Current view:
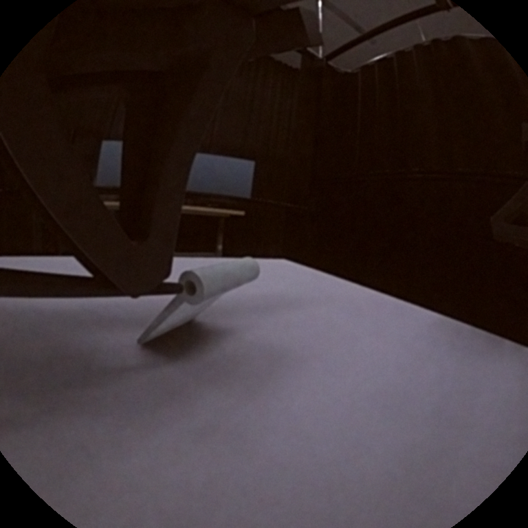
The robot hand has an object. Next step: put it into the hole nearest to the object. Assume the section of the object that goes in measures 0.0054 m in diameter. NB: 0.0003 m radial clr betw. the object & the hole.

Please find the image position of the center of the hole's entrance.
x=190, y=288
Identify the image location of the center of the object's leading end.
x=182, y=288
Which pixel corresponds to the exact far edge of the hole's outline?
x=184, y=289
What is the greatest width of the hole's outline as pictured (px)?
16 px
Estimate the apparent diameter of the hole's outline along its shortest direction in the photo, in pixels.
11 px
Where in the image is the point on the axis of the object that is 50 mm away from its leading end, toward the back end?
x=33, y=284
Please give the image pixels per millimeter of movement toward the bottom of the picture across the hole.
2.7
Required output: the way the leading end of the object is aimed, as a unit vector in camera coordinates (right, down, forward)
[0.45, 0.08, 0.89]
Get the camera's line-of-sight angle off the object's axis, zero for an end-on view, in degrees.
48°
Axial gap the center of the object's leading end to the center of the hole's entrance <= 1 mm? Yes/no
no
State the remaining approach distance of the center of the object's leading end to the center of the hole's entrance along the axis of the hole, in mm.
4.0 mm
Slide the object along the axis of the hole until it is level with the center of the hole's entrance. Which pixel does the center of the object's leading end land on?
x=189, y=286
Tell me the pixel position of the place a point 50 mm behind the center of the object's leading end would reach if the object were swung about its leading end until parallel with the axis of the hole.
x=40, y=332
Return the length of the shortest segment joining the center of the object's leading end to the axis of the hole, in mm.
0.8 mm
